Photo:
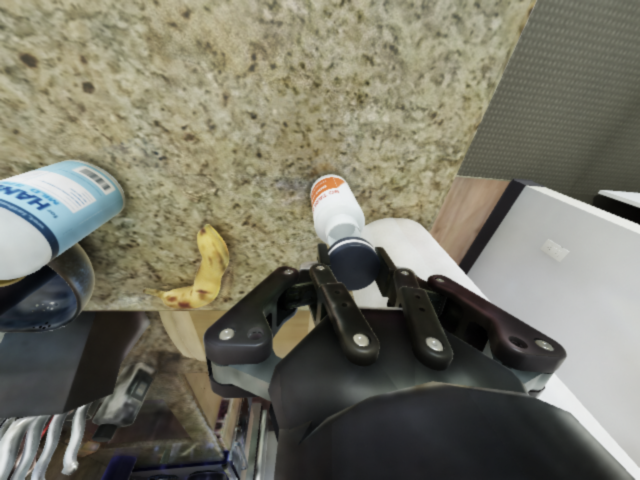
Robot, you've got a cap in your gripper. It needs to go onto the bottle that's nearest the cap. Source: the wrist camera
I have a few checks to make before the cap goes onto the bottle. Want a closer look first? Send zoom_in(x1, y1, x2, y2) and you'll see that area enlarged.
zoom_in(310, 200, 410, 300)
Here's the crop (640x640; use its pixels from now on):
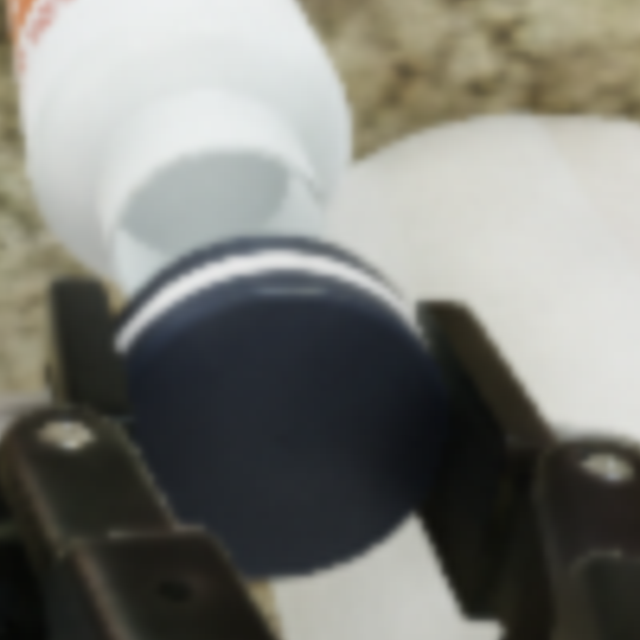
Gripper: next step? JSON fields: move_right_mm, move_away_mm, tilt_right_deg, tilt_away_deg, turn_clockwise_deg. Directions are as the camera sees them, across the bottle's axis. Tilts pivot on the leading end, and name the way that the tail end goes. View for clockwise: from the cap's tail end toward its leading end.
{"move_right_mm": 0.5, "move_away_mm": 2.2, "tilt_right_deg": 1, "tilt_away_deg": 10, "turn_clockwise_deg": 0}
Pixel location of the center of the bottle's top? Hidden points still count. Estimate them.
x=218, y=240
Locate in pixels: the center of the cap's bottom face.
x=259, y=379
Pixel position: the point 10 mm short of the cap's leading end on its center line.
x=271, y=424
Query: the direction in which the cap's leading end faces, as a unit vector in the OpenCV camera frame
[-0.02, -0.44, 0.90]
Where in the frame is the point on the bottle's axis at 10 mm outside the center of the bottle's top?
x=231, y=281
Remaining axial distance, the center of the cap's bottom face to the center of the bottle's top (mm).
33 mm
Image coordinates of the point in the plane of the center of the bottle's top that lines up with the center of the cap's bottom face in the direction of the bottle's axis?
x=211, y=229
